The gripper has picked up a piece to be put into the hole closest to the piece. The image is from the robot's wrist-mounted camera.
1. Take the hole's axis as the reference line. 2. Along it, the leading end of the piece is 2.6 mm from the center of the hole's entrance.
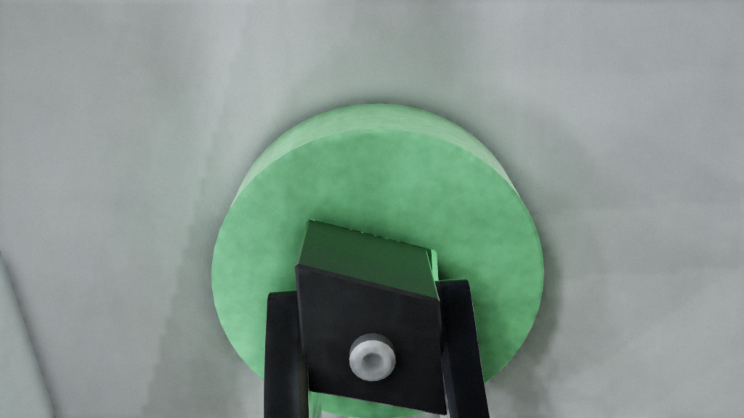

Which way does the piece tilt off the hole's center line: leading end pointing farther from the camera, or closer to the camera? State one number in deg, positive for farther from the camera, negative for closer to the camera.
6
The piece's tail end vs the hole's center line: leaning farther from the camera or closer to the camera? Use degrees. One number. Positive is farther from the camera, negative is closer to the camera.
-6
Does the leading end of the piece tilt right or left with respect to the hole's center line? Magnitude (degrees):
0 degrees
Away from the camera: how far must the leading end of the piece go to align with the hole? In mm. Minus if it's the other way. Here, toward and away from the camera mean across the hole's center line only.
3
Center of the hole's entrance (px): (378, 289)
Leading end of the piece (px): (372, 285)
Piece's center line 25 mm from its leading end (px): (374, 344)
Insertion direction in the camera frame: [-0.01, -0.40, 0.92]
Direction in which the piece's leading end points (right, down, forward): [-0.01, -0.30, 0.95]
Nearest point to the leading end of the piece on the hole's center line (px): (378, 296)
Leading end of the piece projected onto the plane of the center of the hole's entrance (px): (372, 279)
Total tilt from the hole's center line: 6 degrees
